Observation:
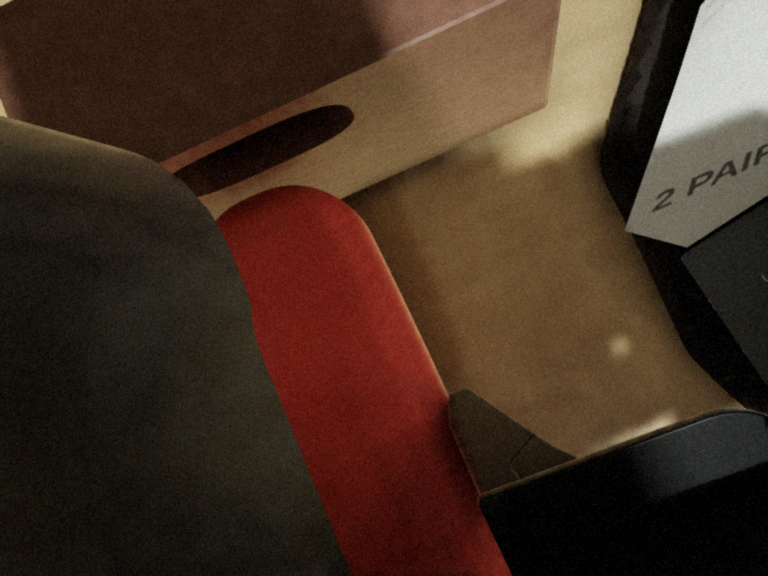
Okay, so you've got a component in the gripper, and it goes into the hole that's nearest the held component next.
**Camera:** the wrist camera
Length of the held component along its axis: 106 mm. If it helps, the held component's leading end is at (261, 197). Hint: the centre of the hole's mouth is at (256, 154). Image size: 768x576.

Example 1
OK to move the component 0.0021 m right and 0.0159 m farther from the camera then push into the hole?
Not yet. That move goes the wrong way. Swing the component's rear end 3° farther from the camera, pivoting on its leading end. Shift the component 0.0021 m right and 0.0159 m closer to the camera. Then slide it straight in.
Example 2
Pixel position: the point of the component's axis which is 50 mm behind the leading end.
(352, 443)
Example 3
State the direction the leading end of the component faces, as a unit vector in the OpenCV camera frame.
[-0.36, -0.92, 0.15]
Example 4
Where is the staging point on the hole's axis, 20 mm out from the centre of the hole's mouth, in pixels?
(299, 259)
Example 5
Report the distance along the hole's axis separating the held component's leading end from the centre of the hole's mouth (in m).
0.0033 m
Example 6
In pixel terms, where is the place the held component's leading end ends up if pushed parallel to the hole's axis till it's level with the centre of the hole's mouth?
(255, 182)
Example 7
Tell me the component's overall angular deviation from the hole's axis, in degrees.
3°
